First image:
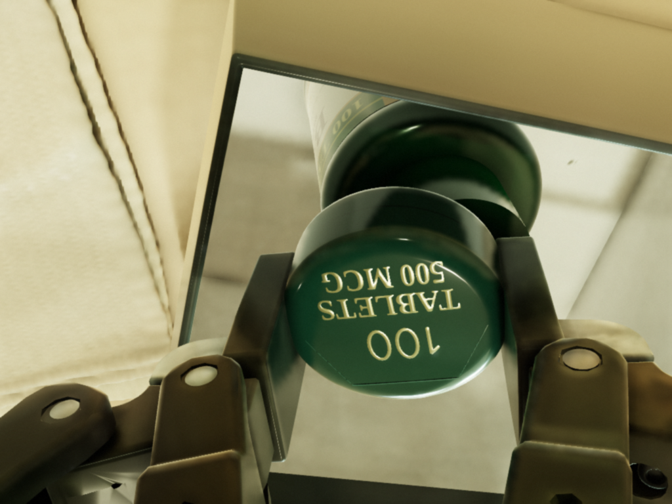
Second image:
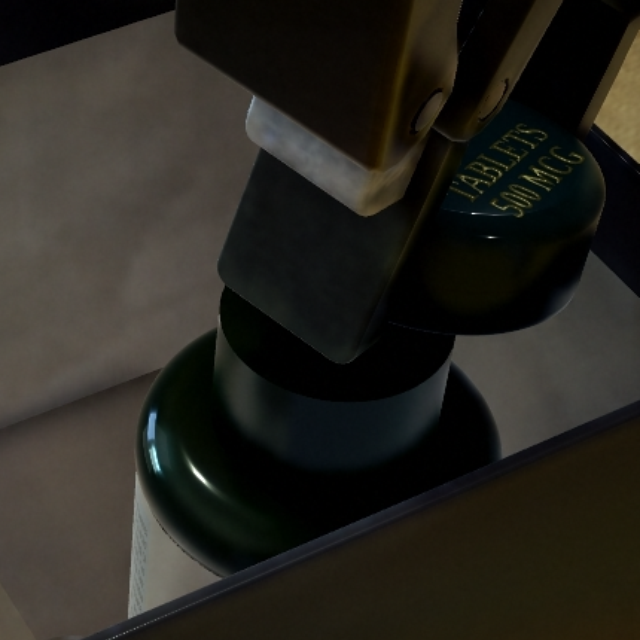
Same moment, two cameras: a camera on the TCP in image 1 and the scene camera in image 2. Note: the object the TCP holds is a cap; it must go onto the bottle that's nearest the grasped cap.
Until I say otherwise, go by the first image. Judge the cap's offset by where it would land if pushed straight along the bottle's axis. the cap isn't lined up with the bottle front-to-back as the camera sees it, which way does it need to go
back, away from the camera
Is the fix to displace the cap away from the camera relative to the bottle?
Yes
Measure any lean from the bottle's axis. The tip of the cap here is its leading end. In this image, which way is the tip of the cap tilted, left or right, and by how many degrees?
Right, 11.7 degrees
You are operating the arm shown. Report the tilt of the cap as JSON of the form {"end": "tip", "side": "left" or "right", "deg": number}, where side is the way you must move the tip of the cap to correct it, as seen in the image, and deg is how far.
{"end": "tip", "side": "left", "deg": 11.7}
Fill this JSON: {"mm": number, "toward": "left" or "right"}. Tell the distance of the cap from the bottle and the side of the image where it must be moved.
{"mm": 11, "toward": "right"}
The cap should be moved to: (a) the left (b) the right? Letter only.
b
